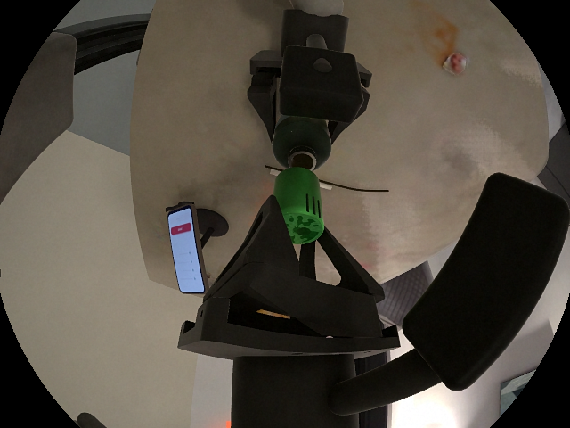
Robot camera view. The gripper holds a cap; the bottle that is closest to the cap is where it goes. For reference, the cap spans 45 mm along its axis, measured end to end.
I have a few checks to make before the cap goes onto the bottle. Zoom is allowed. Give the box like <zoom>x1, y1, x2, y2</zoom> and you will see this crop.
<zoom>230, 130, 350, 250</zoom>
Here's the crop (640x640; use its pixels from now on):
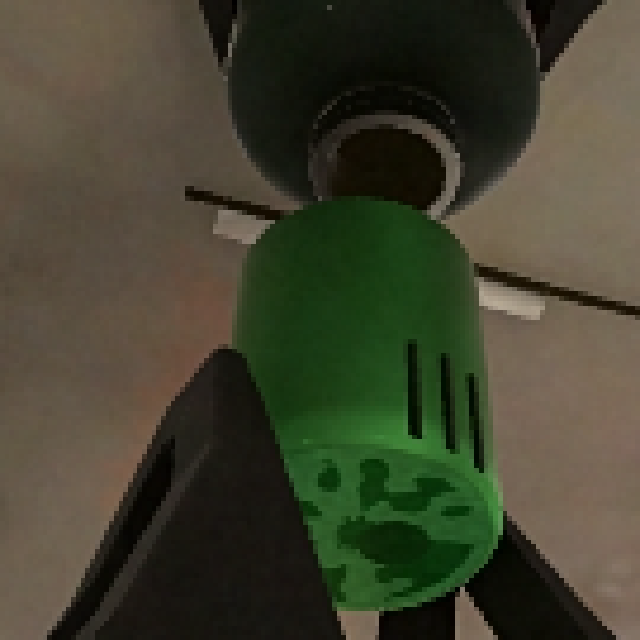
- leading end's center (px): (357, 293)
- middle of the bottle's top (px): (385, 179)
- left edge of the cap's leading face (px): (237, 294)
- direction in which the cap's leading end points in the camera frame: [0.05, -0.76, 0.65]
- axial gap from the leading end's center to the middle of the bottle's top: 28 mm
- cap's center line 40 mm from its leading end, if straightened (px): (353, 503)
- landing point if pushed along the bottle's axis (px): (359, 187)
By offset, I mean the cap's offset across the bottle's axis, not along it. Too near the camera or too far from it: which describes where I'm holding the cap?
Too far from it.
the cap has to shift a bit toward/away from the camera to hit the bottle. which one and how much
toward, 2 mm
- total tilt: 1°
